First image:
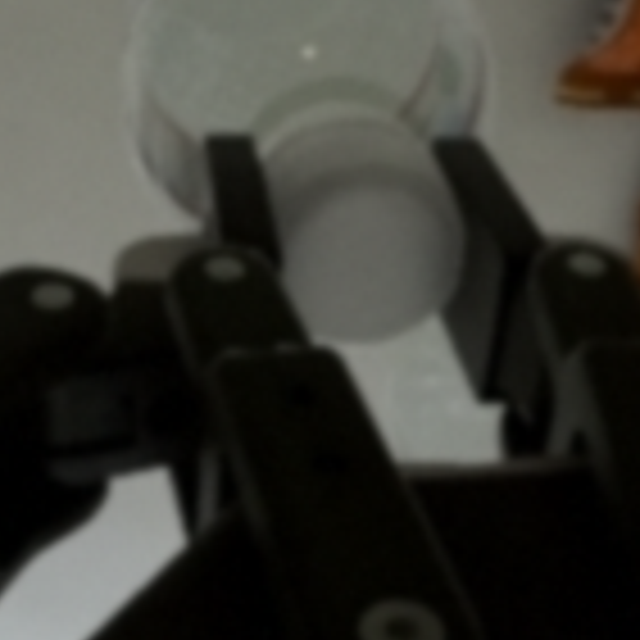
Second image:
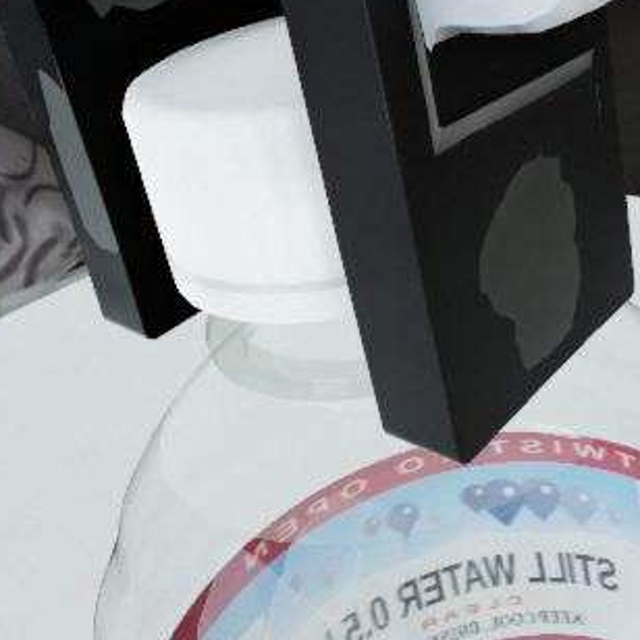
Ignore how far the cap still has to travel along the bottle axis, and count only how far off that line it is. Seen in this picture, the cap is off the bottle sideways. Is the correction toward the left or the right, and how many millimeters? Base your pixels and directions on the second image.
Toward the right, 1.1 mm
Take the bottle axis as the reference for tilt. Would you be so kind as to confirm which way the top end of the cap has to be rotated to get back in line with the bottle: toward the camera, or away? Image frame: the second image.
Away
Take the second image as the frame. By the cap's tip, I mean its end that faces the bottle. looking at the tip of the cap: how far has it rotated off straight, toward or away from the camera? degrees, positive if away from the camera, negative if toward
+1.8°
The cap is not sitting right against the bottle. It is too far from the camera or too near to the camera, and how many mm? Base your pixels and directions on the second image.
Too near to the camera, by 1.7 mm.
